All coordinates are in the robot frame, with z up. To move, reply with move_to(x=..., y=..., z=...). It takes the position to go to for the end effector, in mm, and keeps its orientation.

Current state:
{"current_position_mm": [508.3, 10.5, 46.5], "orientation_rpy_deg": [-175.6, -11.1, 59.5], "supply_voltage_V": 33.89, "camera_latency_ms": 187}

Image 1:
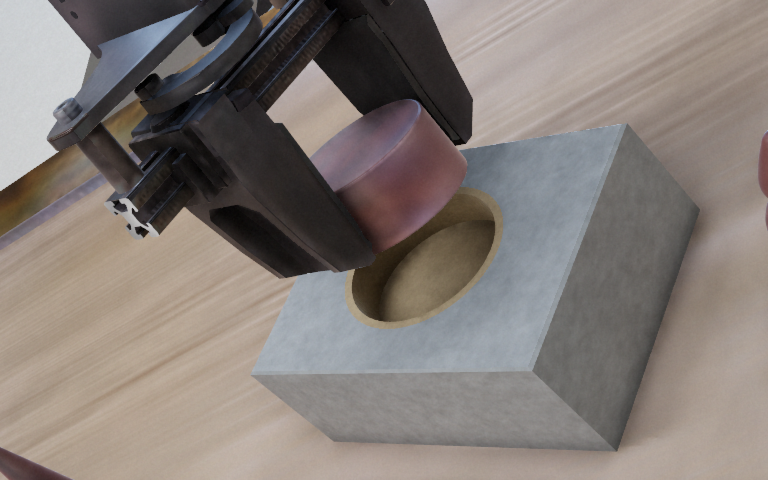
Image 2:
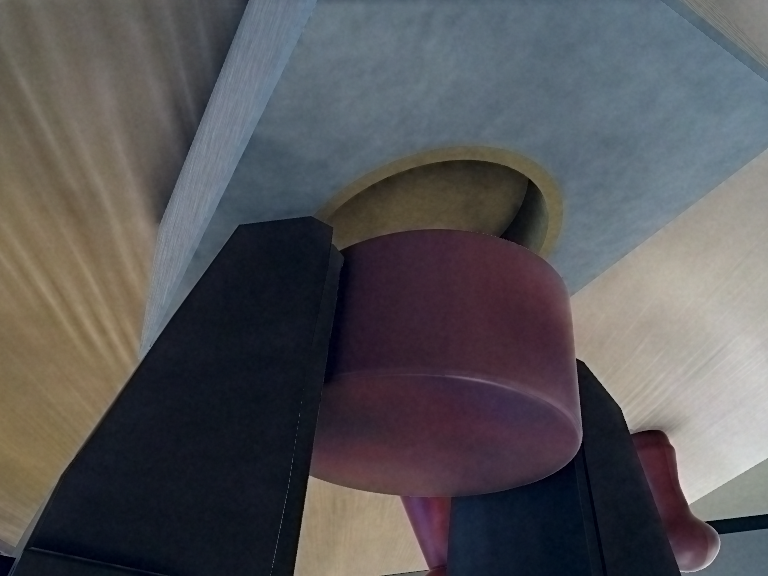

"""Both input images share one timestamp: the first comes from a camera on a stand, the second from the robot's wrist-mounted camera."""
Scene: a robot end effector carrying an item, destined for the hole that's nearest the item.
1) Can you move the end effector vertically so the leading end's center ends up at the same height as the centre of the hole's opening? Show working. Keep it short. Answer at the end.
Now at [508.3, 10.5, 46.5]
Move by [0.0, 0.0, -13.1]
x: 508.3 + 0.0 = 508.3
y: 10.5 + 0.0 = 10.5
z: 46.5 - 13.1 = 33.4
So: move_to(x=508.3, y=10.5, z=33.4)

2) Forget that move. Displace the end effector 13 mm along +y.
move_to(x=508.3, y=23.5, z=46.5)
